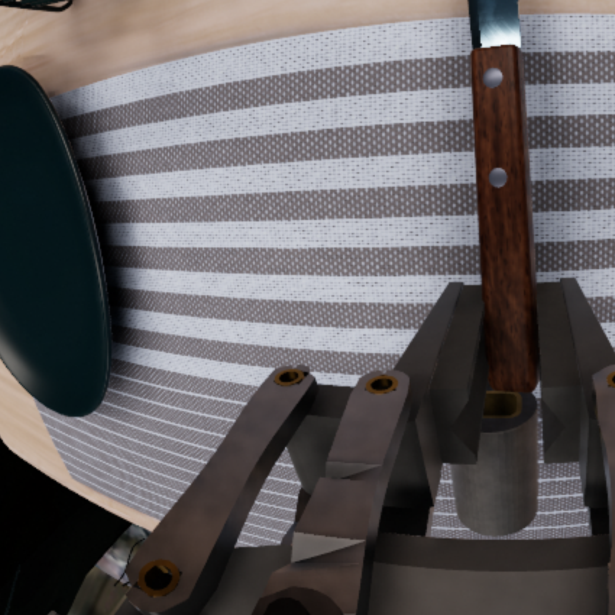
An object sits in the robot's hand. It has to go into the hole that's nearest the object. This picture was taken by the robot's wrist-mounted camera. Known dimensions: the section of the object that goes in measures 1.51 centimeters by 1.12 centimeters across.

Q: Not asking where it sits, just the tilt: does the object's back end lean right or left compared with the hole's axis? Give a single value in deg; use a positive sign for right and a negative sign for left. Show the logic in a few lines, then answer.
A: Leading end at (514, 388)
50 mm back along its center line: (506, 223)
If it were straight, that would be at (509, 226)
The difference has a component of 2.6 px left
At about 3.69 px/mm, that's 2.6 / 3.69 = 0.7 mm
Its back end leans asin(0.7 / 50) = 1° that way, so its leading end points right
=> -1

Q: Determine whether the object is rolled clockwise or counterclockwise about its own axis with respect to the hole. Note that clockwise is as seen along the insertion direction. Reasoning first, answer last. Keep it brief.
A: Across its leading end, its midline runs from (493, 386) to (537, 389)
Matched to the hole, that would run from (492, 389) to (537, 387)
So it's rolled about 14° clockwise
=> Clockwise

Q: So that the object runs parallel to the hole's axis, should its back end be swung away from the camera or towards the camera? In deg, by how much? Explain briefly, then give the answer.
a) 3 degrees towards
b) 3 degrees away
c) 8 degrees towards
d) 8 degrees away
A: If it were straight, the object would be seen about 56° from end-on
It's seen about 64° from end-on
Its back end leans 64 - 56 = 8° away from the camera, so its leading end points towards the camera
=> c

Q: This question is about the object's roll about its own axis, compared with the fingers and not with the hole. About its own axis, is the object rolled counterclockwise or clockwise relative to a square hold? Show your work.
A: Across its leading end, its midline runs from (493, 386) to (537, 389)
Square in the fingers, that would run from (492, 389) to (537, 387)
So it's rolled about 13° clockwise
=> Clockwise

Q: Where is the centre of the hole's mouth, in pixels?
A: (490, 404)

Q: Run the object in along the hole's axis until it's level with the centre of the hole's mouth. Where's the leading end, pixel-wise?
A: (515, 403)
